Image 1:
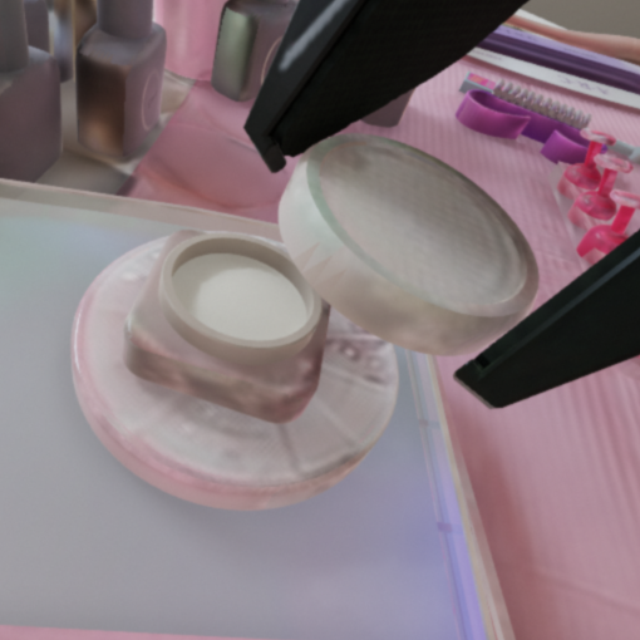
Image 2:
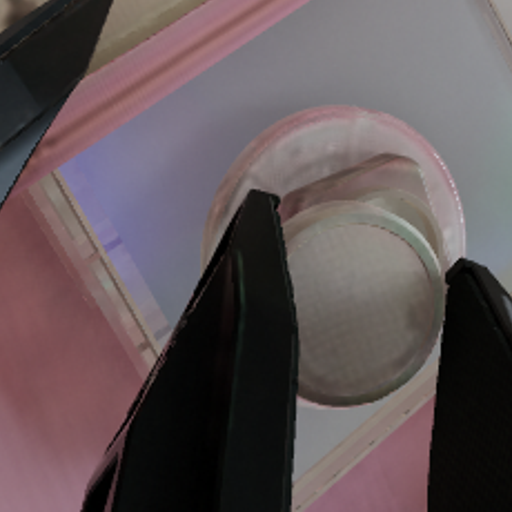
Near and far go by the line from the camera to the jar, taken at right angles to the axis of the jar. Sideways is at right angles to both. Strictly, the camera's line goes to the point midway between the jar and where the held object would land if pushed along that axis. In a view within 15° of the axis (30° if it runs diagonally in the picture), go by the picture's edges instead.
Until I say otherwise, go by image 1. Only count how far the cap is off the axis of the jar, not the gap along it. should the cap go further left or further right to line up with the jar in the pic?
further left
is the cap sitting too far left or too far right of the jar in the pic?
too far right
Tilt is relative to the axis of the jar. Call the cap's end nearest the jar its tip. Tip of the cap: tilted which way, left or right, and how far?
8° to the left
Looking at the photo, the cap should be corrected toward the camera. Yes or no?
No
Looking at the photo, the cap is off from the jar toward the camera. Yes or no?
Yes
